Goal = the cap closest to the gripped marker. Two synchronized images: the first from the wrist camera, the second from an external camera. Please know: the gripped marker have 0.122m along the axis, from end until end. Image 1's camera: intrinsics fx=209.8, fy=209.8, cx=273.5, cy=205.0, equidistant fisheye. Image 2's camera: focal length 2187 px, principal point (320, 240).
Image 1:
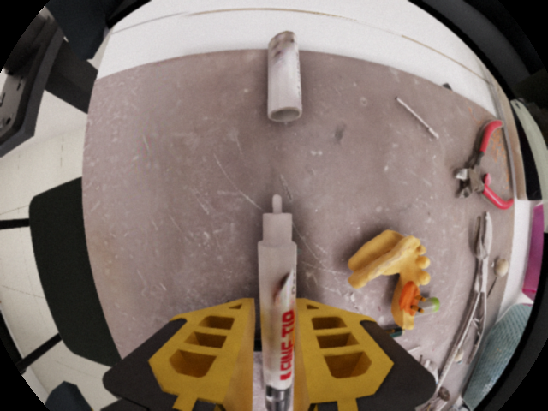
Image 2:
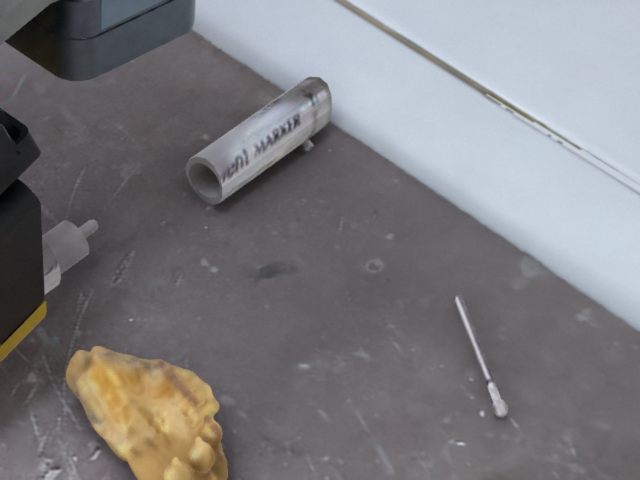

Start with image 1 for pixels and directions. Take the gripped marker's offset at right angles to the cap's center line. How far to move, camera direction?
7 mm away from the camera.
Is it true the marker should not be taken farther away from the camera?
No
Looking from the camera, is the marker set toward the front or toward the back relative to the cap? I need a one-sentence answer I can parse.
It is set toward the front.
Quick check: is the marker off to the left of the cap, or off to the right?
It's off to the left.
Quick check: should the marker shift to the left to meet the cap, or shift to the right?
It should shift to the right.
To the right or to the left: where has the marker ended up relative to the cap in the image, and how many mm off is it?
To the left, 3 mm
